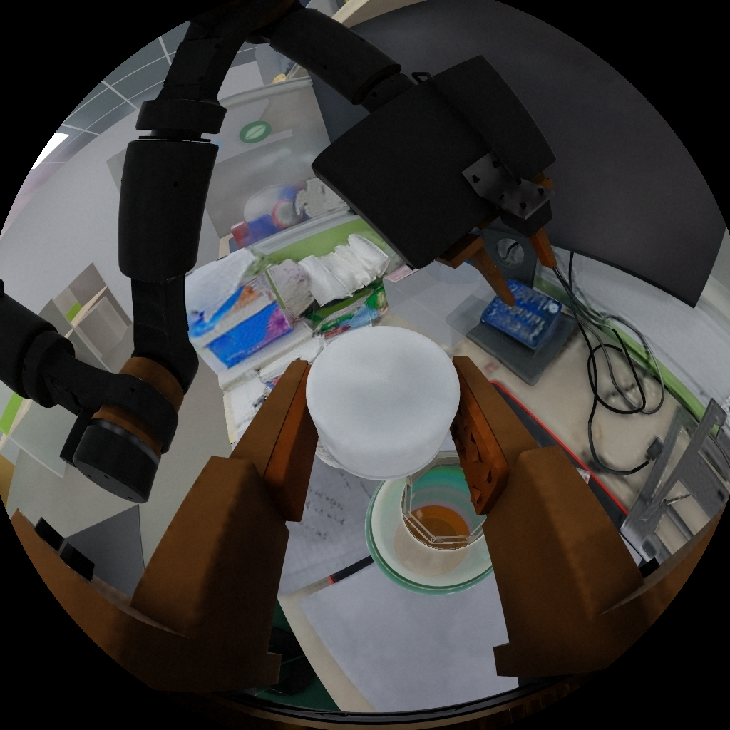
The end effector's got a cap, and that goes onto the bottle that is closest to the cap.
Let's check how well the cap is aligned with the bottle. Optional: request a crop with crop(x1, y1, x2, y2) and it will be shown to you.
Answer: crop(290, 280, 590, 580)
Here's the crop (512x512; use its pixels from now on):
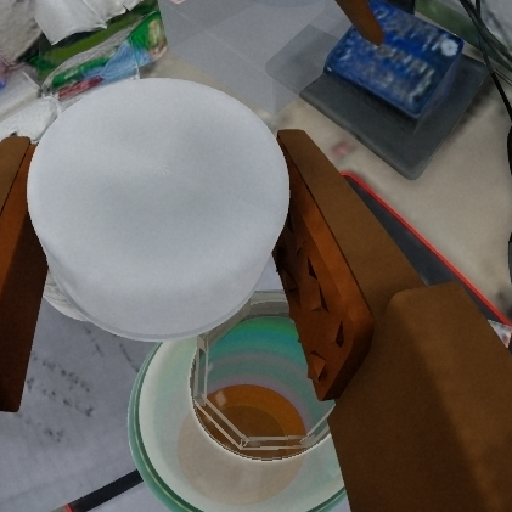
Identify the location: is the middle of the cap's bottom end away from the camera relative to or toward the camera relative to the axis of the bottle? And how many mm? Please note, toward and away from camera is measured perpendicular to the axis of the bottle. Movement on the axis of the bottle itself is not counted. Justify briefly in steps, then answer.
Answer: Bottom at [157, 233], bottle at [278, 364]
Gap along the axis ≈ 11.3 mm
Pushed straight on, it lands at [167, 270]
Its miss has a component of 103.8 px away from the camera
Scale that way ≈ 6.27 px/mm
Offset = 103.8 / 6.27 = 16.6 mm
So: 16.6 mm away
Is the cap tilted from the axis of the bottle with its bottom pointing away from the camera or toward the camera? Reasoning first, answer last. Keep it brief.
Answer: Bottom at [157, 233]
10 mm back along its center line: [158, 196]
If it were straight, that would be at [145, 191]
The difference has a component of 5.3 px toward the camera
At about 6.86 px/mm, that's 5.3 / 6.86 = 0.8 mm
Its tail end leans asin(0.8 / 10) = 5° that way, so its bottom points away from the camera
So: away
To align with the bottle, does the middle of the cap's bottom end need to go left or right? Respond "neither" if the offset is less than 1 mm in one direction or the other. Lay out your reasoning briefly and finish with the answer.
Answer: Bottom at [157, 233], bottle at [278, 364]
Gap along the axis ≈ 11.3 mm
Pushed straight on, it lands at [167, 270]
Its miss has a component of 106.1 px left
Scale that way ≈ 6.81 px/mm
Offset = 106.1 / 6.81 = 15.6 mm
So: right
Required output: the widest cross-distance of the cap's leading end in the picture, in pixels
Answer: 221
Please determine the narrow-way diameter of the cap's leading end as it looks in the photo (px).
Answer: 197
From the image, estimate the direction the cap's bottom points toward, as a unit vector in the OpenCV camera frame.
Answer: [0.05, 0.61, 0.79]
